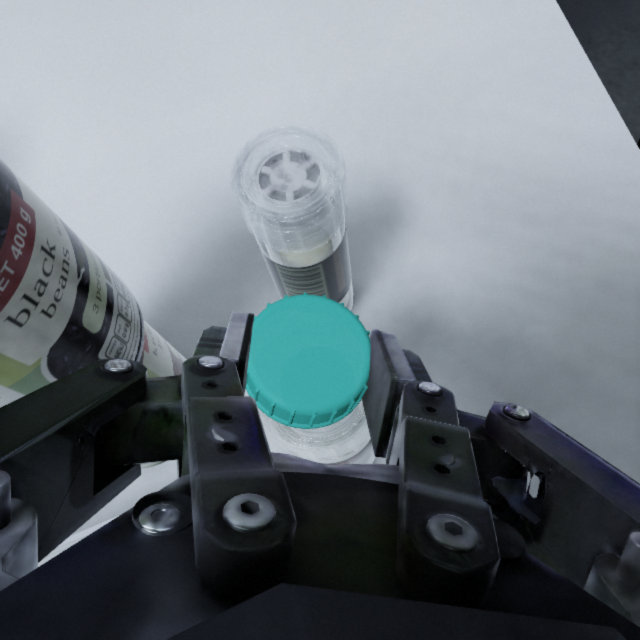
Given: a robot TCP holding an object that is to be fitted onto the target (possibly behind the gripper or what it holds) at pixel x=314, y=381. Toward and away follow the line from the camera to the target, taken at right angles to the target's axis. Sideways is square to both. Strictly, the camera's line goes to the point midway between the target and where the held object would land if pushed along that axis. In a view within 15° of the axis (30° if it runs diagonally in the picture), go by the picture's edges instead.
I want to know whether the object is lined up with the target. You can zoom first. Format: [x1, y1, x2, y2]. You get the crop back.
[200, 280, 450, 530]
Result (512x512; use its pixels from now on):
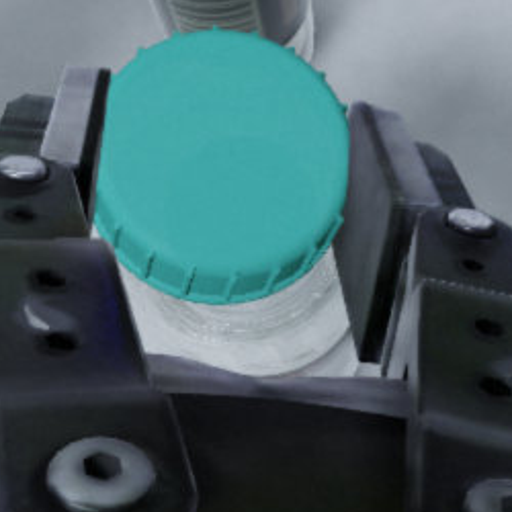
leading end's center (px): (216, 172)
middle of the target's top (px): (233, 207)
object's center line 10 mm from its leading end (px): (224, 147)
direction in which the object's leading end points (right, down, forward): [-0.14, 0.44, 0.89]
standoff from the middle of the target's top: 19.3 mm
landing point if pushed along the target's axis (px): (230, 206)
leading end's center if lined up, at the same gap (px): (219, 174)
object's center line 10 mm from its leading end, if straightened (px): (207, 152)
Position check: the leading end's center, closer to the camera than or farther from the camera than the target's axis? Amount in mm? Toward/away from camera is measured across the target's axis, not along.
0.4 mm farther
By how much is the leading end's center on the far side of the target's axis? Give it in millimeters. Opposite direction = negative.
+0.4
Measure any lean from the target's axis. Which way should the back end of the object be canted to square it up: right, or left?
It should be canted left.
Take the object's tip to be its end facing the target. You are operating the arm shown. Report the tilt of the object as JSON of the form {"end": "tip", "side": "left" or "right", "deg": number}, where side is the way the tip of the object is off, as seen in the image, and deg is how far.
{"end": "tip", "side": "left", "deg": 14}
